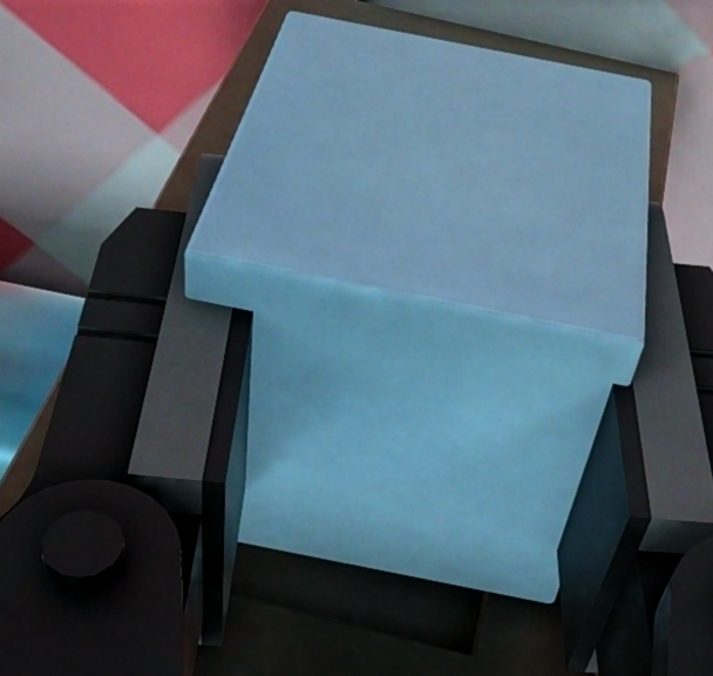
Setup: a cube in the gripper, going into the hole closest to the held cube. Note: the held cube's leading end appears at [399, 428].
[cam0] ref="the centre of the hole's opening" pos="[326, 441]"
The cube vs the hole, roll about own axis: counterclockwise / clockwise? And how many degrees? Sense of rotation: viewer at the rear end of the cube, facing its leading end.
Counterclockwise, 4°

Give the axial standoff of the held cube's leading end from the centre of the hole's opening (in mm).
1.8 mm

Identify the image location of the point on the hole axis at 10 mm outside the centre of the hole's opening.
[333, 378]

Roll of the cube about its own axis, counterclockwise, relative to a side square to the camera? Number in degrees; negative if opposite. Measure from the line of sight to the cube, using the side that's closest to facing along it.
-2

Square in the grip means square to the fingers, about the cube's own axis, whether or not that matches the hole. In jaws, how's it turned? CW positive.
+8°

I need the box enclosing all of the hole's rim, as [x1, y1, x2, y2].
[68, 268, 540, 656]

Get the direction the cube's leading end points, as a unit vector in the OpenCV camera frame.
[-0.14, 0.70, 0.70]

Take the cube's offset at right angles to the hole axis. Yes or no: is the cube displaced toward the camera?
No

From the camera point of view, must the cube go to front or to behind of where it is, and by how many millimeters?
To front, 1.4 mm

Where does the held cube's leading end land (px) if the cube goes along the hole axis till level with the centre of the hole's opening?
[397, 439]

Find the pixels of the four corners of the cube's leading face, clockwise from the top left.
[271, 282], [576, 341], [553, 606], [185, 535]

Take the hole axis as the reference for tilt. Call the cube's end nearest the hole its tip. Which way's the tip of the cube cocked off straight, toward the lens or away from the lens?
Toward

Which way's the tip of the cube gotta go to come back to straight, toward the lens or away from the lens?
Away

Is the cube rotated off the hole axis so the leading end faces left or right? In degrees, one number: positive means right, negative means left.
0

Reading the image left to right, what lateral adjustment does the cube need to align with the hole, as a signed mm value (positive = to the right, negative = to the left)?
-7.2 mm

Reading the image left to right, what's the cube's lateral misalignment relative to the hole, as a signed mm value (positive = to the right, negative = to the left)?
+7.2 mm

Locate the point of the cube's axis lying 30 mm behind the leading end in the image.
[438, 202]
